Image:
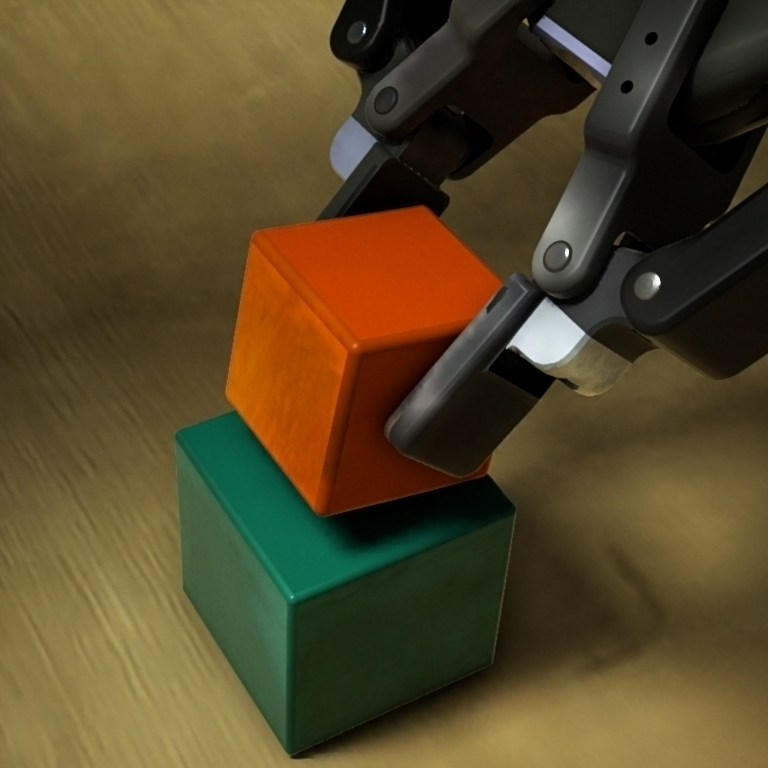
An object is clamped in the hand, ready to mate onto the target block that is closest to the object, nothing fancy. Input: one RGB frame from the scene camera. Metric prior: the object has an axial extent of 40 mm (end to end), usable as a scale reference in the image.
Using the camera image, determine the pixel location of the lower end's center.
(354, 438)
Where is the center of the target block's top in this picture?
(343, 467)
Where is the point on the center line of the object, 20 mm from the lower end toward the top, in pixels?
(373, 356)
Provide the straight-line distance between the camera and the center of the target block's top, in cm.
33.4 cm
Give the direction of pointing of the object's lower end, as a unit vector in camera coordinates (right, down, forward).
[-0.19, 0.79, 0.58]
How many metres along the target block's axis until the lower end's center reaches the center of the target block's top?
0.0064 m
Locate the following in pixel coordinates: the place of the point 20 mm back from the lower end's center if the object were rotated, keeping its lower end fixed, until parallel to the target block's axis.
(359, 363)
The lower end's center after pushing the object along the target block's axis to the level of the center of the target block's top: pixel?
(353, 460)
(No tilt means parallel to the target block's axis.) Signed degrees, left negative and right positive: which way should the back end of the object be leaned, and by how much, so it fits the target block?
-8°
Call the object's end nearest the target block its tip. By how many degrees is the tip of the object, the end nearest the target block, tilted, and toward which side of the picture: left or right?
8° to the left
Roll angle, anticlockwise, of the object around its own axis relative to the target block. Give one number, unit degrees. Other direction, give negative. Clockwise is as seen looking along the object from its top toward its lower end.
0
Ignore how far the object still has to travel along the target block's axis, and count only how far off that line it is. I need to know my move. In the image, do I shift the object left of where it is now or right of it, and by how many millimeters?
Left of it, 1.9 mm
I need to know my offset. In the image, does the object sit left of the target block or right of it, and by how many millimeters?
Right of it, 1.9 mm
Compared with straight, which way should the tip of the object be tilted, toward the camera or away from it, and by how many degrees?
Away from the camera, 8°
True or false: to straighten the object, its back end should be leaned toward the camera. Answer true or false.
true
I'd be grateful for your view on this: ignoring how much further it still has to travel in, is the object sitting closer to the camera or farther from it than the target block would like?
farther
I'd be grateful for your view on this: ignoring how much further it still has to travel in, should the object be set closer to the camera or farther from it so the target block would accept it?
closer
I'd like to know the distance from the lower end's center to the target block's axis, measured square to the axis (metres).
0.0028
